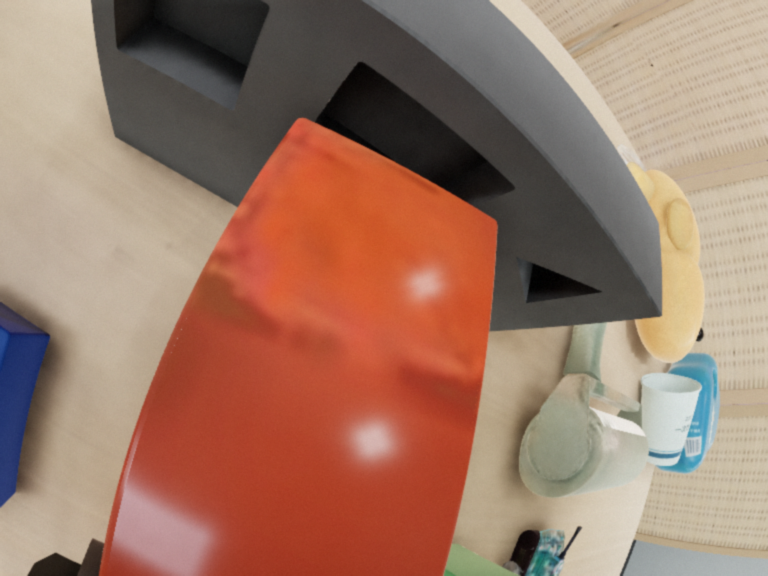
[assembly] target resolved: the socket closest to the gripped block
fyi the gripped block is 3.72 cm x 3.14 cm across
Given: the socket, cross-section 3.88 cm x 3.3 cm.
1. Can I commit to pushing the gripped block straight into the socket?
Not yet. Swing the gripped block's tail end 3 degrees to the left and 10 degrees further from the camera, pivoting on its leading end. Turn it 11 degrees clockwise, as seen from its tail end. Move the gripped block 0.8 mm to the right. Then slide it straight in.
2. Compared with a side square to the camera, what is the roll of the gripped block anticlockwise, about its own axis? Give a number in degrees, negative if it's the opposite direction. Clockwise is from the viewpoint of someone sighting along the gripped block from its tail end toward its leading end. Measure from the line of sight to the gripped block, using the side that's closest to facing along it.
-10
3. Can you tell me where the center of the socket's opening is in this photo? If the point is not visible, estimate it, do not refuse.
(397, 162)
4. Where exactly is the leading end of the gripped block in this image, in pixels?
(369, 216)
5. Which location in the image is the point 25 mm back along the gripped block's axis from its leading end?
(328, 336)
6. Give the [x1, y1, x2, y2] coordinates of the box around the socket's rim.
[295, 59, 517, 230]
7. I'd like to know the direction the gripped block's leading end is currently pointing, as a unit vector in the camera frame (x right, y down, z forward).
[0.23, -0.84, 0.48]
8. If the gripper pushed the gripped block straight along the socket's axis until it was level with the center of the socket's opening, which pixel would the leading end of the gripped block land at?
(394, 161)
